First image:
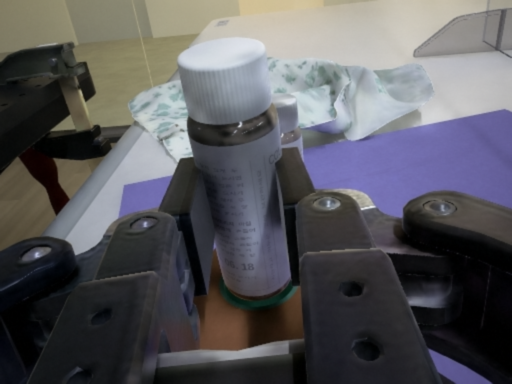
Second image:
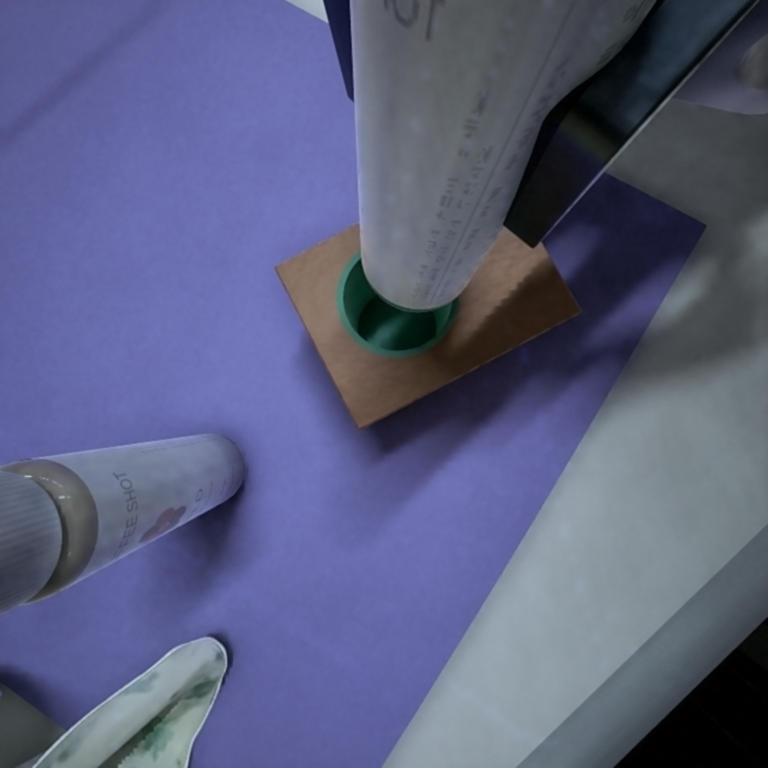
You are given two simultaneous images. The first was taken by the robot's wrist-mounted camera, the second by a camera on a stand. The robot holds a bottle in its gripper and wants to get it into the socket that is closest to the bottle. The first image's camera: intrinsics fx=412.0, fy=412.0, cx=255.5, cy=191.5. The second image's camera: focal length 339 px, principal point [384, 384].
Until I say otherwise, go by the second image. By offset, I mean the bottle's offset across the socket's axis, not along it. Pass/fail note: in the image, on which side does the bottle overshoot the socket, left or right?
Right

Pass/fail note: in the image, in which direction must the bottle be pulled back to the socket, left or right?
Left

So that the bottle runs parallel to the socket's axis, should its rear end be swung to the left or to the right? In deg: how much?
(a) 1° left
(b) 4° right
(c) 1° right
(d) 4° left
d

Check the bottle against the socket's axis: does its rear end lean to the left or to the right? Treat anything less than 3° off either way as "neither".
right

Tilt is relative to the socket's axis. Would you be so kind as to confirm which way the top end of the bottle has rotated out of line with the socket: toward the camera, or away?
Away

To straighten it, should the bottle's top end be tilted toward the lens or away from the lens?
Toward the lens, 5 degrees.

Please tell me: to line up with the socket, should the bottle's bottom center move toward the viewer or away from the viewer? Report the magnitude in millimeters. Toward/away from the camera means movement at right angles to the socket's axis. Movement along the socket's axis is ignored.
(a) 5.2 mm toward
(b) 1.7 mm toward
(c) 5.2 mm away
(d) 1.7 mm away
a

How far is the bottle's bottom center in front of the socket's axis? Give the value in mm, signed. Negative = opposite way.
-5.2
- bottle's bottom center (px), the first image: [258, 275]
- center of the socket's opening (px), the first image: [259, 279]
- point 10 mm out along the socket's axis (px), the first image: [256, 258]
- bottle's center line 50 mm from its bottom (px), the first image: [237, 152]
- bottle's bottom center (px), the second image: [416, 263]
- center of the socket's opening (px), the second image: [397, 296]
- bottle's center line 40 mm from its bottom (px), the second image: [468, 73]
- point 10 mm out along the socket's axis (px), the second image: [397, 281]
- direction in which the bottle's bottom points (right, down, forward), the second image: [-0.04, 0.14, 0.99]
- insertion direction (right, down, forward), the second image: [0.03, 0.07, 1.00]
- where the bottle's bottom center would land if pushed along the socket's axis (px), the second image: [414, 276]
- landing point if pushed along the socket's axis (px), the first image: [260, 291]

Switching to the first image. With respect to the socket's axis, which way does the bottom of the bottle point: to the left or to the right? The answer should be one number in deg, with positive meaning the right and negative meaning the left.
+1

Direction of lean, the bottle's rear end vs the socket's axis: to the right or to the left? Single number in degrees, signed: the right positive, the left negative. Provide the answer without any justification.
-1

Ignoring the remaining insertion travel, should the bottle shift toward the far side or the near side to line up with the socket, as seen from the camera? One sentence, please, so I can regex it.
It should shift toward the far side.

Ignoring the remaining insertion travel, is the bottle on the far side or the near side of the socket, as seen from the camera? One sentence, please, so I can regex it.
It is on the near side.
